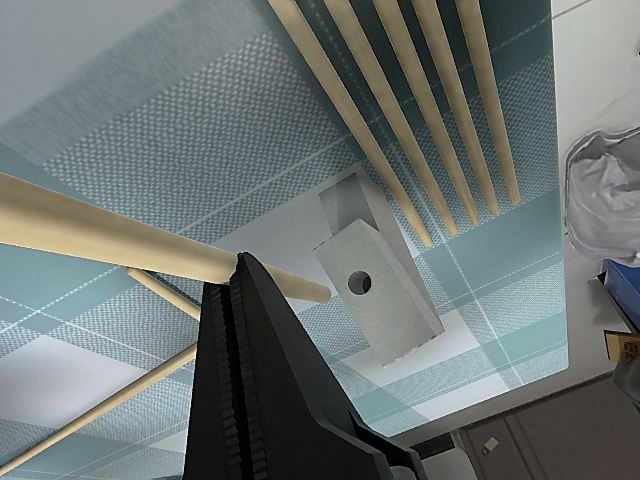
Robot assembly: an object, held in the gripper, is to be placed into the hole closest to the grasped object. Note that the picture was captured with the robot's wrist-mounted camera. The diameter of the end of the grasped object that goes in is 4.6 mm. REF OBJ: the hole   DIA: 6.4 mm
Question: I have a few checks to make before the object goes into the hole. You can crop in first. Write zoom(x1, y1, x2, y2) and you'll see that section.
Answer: zoom(260, 230, 430, 400)
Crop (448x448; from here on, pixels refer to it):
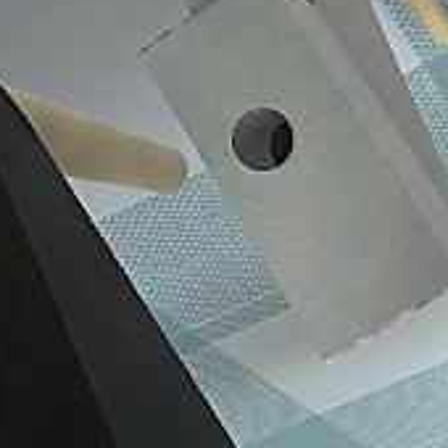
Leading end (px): (168, 170)
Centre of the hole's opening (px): (262, 139)
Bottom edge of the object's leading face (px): (168, 194)
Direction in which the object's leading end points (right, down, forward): [0.34, 0.19, 0.92]
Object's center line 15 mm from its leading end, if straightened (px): (109, 165)
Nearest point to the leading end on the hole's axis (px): (216, 130)

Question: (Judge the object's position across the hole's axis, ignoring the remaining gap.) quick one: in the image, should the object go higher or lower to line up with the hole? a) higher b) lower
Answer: a

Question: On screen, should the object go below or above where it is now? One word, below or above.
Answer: above

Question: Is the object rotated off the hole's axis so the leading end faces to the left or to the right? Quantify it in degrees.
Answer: 1° right

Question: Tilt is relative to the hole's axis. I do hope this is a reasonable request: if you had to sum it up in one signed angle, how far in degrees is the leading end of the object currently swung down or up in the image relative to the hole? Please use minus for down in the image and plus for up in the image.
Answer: -4°

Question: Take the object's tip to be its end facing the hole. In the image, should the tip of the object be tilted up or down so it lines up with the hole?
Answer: up

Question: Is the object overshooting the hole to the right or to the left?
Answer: left

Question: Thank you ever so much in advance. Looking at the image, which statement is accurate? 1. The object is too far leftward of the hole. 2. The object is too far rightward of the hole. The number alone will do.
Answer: 1
